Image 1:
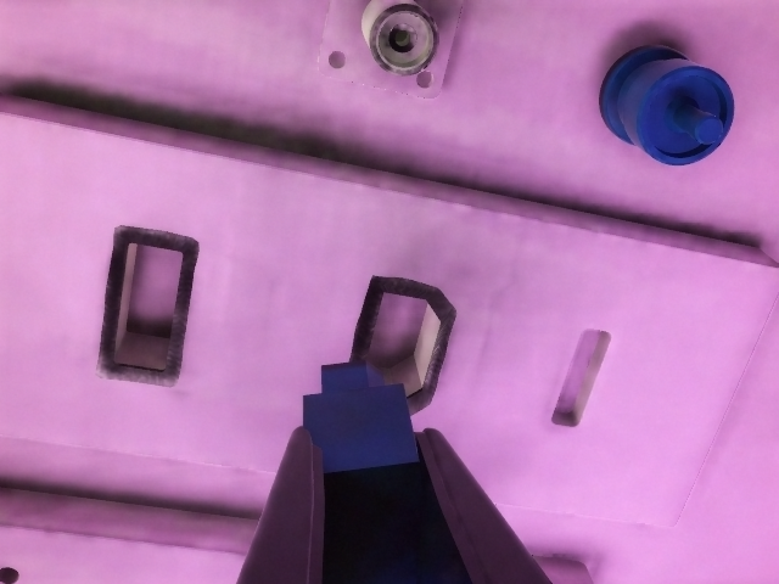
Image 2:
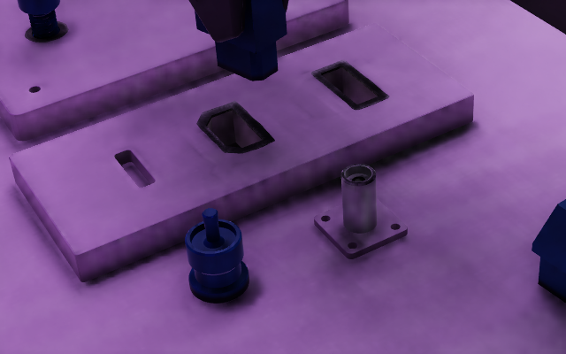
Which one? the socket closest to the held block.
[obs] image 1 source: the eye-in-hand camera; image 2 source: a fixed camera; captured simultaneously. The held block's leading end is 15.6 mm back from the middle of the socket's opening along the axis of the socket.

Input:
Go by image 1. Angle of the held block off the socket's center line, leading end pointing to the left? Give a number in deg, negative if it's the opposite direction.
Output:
0
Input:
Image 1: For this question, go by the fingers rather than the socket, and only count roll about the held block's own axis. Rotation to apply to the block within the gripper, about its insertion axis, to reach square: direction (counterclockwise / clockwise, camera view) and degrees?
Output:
clockwise, 9°
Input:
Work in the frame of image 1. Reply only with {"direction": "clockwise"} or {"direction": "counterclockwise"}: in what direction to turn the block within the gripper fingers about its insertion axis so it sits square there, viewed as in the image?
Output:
{"direction": "clockwise"}
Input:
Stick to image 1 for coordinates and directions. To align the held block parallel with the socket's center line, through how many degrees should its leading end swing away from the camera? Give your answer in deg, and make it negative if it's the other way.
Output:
0
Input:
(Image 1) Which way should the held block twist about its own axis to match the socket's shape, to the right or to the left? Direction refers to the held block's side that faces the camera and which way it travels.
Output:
right
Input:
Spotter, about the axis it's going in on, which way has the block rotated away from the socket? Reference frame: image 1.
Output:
Counterclockwise
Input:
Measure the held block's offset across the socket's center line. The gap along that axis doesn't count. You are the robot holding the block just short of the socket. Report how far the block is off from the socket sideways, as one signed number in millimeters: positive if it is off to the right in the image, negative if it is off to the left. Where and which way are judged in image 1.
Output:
-7.5 mm
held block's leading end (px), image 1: [357, 416]
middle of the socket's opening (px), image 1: [401, 352]
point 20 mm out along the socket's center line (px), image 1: [417, 425]
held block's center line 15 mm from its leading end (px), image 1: [364, 484]
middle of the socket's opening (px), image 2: [231, 129]
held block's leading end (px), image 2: [245, 67]
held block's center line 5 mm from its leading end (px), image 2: [243, 50]
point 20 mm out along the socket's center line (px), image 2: [224, 65]
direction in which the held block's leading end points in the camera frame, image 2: [0.06, 0.80, 0.60]
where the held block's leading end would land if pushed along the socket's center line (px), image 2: [250, 116]
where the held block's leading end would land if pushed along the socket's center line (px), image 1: [351, 360]
